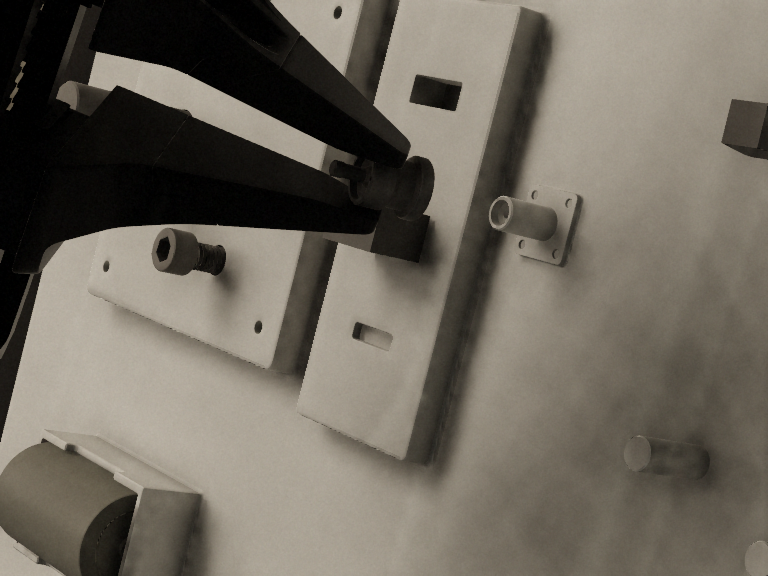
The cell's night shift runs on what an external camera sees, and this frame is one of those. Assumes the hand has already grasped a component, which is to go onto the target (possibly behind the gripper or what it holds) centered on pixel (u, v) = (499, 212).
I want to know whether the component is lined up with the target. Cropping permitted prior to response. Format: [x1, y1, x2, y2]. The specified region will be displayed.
[230, 10, 540, 320]
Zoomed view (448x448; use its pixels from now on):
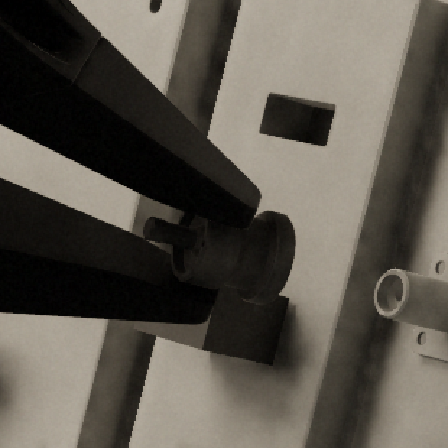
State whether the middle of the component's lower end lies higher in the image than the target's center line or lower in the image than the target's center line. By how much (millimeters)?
0.5 mm higher
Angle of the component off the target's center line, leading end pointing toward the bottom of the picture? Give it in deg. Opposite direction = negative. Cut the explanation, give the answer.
0.1
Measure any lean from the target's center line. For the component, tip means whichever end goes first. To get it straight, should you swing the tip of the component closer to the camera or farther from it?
farther
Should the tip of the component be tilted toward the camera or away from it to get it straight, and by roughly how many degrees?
Away from the camera, 14.0°
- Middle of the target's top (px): (390, 293)
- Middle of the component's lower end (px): (274, 260)
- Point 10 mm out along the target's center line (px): (344, 281)
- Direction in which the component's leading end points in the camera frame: [0.89, 0.20, 0.41]
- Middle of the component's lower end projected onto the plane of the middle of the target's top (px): (393, 290)
